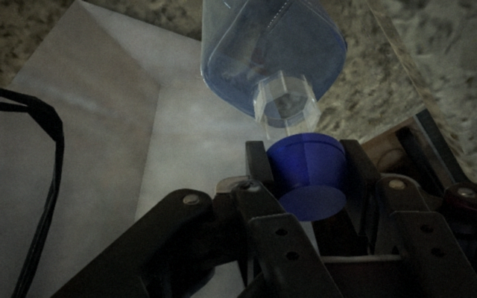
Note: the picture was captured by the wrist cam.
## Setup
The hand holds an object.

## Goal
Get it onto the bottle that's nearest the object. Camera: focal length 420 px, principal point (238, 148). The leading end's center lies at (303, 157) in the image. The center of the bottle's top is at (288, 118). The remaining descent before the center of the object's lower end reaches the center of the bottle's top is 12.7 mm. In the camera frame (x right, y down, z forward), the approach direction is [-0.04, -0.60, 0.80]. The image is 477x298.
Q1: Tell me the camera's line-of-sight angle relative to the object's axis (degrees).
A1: 53 deg

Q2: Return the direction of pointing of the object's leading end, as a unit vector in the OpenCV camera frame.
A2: [-0.03, -0.78, 0.62]

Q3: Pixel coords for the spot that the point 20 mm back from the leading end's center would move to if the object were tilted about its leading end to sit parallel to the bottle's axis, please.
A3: (312, 192)

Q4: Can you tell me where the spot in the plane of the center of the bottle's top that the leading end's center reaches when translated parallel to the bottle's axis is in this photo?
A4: (298, 138)

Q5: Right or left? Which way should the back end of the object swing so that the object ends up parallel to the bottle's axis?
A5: Right

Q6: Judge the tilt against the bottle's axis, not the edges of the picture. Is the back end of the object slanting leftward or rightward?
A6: It slants leftward.

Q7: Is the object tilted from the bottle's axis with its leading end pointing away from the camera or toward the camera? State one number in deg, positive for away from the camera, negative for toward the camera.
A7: -14

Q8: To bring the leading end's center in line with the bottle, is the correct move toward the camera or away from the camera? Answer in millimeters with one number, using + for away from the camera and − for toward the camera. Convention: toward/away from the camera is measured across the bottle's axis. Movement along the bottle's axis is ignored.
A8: -11

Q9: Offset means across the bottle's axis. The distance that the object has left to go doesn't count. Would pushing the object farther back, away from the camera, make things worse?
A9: Yes

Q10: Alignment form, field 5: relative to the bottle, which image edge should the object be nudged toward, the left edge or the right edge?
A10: Left edge

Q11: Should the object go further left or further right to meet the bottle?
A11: left
